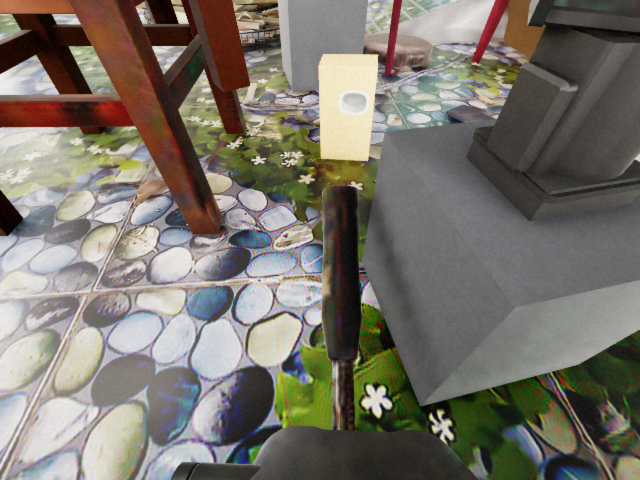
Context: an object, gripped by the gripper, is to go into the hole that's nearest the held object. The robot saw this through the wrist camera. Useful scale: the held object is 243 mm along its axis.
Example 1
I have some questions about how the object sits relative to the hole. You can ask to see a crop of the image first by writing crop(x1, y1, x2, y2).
crop(140, 40, 490, 390)
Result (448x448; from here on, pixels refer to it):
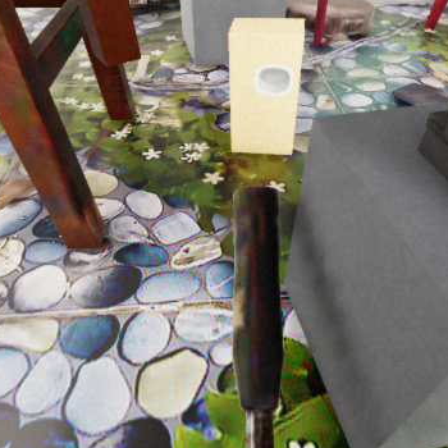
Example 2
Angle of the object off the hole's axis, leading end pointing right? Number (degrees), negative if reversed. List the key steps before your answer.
Leading end at (256, 194)
50 mm back along its center line: (256, 265)
If it were straight, that would be at (248, 252)
The difference has a component of 10.0 px right
At about 1.81 px/mm, that's 10.0 / 1.81 = 5.5 mm
Its rear end leans asin(5.5 / 50) = 6° that way, so its leading end points left
Answer: -6
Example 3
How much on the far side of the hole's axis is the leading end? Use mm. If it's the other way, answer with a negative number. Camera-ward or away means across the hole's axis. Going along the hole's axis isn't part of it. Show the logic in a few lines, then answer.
Leading end at (256, 194), hole at (273, 80)
Gap along the axis ≈ 199.4 mm
Pushed straight in, it lands at (274, 65)
Its miss has a component of 14.9 px to the near side
Scale that way ≈ 1.04 px/mm
Offset = 14.9 / 1.04 = 14.3 mm
Answer: -14.3
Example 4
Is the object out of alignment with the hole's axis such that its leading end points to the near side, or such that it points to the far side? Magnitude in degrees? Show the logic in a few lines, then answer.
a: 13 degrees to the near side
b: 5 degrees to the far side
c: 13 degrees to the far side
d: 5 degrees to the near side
If it were straight, the object would be seen about 39° from end-on
It's seen about 52° from end-on
Its rear end leans 52 - 39 = 13° to the far side, so its leading end points to the near side
Answer: a
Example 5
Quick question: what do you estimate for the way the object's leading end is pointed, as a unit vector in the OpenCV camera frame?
[0.03, -0.87, 0.49]
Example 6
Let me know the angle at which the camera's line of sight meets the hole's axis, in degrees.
23 degrees
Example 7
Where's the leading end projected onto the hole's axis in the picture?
(256, 212)
